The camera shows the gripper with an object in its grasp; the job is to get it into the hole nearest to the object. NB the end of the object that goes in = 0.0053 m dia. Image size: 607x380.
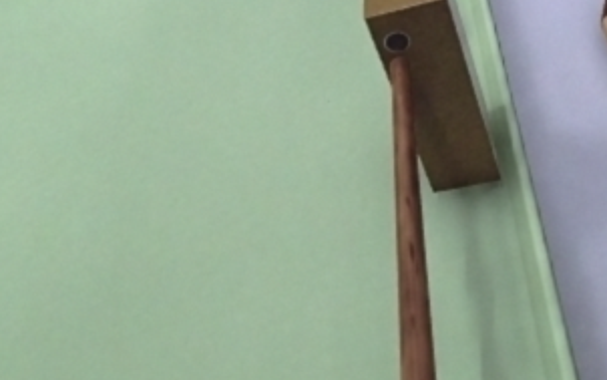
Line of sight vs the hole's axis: 38°
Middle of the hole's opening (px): [397, 42]
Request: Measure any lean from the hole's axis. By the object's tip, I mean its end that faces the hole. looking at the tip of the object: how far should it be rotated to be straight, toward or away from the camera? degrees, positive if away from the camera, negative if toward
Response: -4°
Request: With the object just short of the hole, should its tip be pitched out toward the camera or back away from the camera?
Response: Out toward the camera
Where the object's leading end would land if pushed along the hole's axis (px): [400, 59]
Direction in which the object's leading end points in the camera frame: [0.03, -0.57, 0.82]
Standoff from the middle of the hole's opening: 0.001 m
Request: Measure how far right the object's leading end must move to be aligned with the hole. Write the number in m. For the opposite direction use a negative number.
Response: -0.001
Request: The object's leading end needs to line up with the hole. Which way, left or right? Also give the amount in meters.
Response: Left, 0.001 m
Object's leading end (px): [400, 63]
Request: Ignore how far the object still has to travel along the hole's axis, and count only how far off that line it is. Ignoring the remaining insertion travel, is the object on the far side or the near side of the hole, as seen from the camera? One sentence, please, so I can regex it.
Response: It is on the far side.
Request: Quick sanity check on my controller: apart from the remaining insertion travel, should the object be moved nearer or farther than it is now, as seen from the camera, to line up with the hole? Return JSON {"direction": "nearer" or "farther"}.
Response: {"direction": "nearer"}
